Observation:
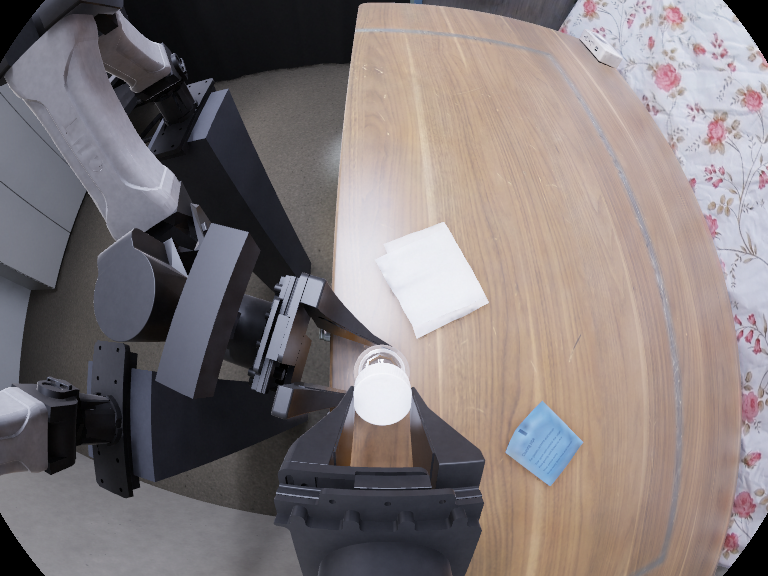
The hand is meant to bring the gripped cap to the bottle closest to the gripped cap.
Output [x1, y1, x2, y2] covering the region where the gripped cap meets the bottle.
[320, 310, 430, 420]
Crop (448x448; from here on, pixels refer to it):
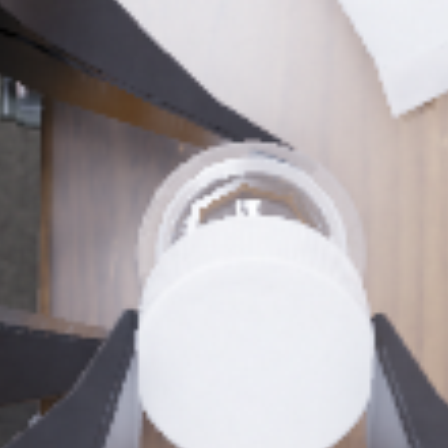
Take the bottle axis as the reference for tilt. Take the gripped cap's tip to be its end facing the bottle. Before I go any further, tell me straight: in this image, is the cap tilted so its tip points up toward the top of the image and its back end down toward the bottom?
Yes
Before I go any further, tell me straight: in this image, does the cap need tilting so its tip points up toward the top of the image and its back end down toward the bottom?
No
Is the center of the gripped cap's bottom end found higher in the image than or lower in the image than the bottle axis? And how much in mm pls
12.9 mm lower
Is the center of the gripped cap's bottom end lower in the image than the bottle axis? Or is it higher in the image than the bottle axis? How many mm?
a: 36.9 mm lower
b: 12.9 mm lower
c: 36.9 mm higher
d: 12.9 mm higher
b
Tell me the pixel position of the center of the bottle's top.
(252, 247)
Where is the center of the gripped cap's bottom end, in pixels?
(254, 319)
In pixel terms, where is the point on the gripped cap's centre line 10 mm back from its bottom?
(254, 346)
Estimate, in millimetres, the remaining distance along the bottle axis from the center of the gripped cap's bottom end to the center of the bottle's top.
Can't tell exactly when looking along the axis: roughly 10 to 34 mm. A side view would help.
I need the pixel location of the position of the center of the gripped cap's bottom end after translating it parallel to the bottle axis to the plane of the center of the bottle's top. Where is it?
(252, 318)
